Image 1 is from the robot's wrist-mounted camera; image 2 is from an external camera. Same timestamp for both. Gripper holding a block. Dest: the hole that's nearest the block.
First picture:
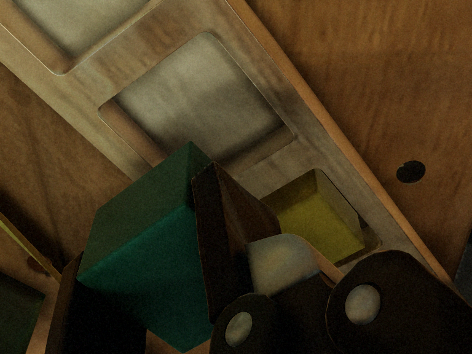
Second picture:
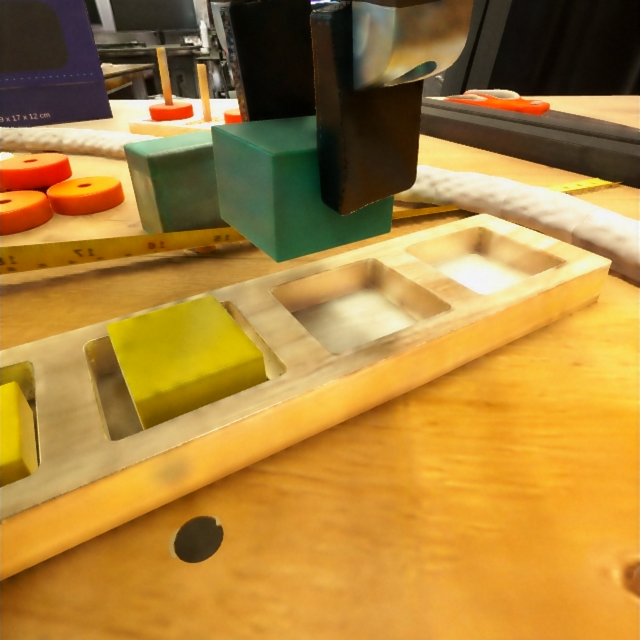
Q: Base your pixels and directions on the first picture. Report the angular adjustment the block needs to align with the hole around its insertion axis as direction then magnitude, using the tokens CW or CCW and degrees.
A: CW 3
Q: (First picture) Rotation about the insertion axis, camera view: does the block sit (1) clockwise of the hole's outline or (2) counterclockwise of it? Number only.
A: 2
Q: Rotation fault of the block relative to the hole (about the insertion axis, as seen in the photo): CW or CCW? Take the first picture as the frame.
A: CCW
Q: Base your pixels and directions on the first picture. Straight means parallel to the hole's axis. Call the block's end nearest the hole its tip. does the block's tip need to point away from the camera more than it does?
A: no
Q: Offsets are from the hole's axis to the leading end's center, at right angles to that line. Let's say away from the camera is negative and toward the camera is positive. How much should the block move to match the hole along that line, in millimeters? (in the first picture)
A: +14.7 mm
